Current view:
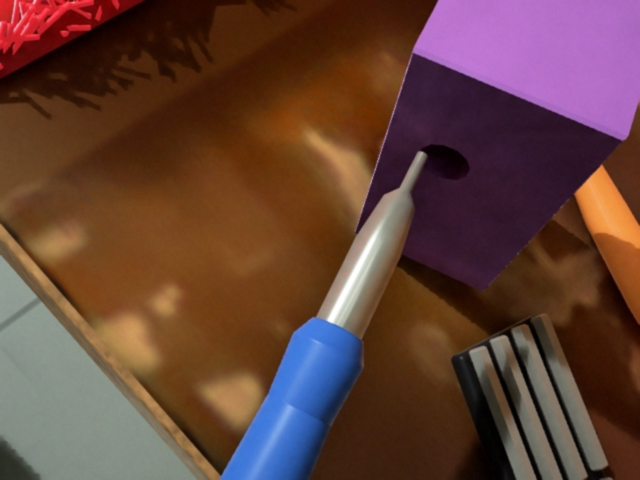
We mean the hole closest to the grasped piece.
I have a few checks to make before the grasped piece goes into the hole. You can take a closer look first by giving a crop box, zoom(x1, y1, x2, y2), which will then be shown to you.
zoom(290, 50, 560, 320)
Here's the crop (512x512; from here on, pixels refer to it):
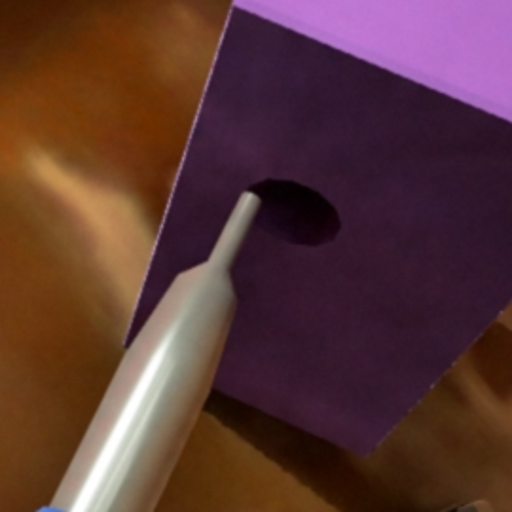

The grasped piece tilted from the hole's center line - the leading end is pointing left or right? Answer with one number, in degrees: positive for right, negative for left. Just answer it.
1

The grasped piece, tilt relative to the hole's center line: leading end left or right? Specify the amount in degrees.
right, 1°

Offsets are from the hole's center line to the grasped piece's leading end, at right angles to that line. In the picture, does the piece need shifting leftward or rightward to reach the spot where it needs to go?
It needs shifting rightward.

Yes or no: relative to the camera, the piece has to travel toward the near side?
No

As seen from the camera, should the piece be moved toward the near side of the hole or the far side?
far

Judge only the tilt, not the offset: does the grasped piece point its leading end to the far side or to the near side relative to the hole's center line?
near side

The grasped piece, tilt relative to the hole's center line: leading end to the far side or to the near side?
near side
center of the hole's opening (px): (291, 213)
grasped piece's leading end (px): (251, 198)
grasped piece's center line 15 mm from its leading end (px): (166, 376)
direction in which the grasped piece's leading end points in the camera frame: [0.44, -0.86, 0.25]
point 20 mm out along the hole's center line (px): (192, 433)
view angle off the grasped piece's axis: 64°
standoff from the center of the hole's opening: 2.3 mm
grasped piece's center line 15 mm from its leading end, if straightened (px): (173, 364)
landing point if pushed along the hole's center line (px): (262, 175)
